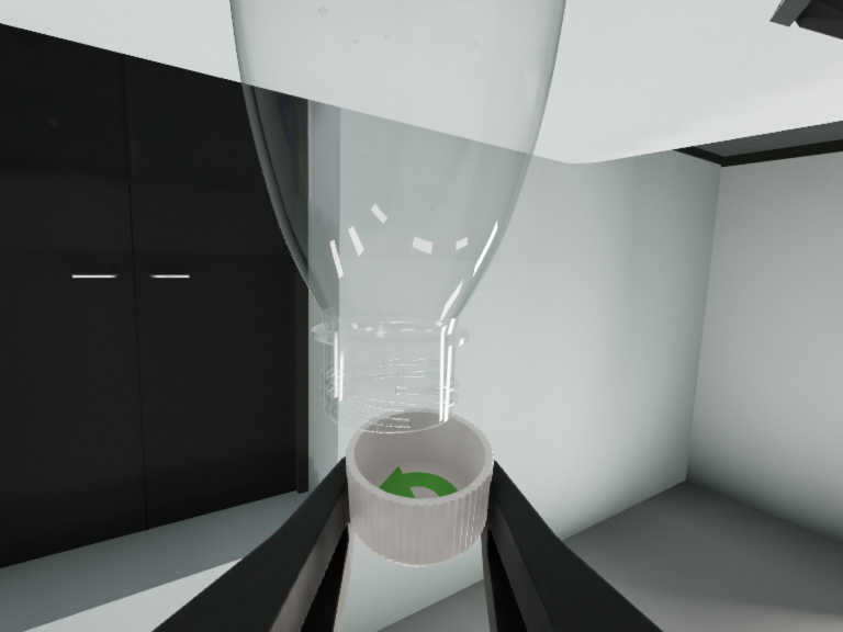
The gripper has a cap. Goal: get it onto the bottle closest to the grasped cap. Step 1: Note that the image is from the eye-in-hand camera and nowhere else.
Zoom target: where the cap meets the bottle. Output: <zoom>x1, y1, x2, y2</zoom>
<zoom>250, 270, 610, 630</zoom>
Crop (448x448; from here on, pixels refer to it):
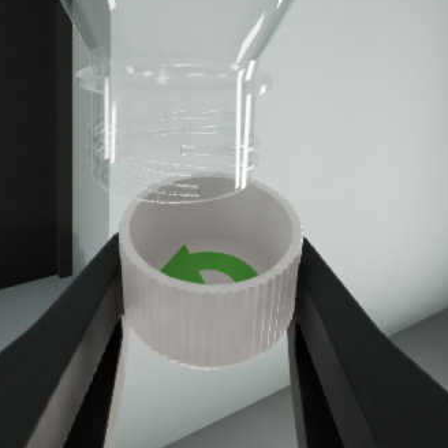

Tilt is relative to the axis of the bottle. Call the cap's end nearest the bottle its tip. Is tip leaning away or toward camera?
toward

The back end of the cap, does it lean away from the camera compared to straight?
Yes

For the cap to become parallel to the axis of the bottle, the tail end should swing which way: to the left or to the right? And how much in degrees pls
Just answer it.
left, 1 degree

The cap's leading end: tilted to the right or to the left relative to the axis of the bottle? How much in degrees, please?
left, 1 degree

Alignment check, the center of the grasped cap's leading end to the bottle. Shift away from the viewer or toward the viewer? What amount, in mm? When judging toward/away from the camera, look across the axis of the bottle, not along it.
away, 1.0 mm

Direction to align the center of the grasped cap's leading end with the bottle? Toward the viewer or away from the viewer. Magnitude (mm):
away, 1.0 mm

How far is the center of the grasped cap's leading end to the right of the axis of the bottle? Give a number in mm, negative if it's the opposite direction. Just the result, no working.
6.7

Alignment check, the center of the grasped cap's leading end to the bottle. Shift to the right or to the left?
left
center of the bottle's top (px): [173, 173]
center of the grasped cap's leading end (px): [211, 223]
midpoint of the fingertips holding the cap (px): [210, 257]
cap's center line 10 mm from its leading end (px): [209, 268]
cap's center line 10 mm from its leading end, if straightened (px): [209, 277]
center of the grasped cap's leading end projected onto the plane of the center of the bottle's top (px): [212, 176]
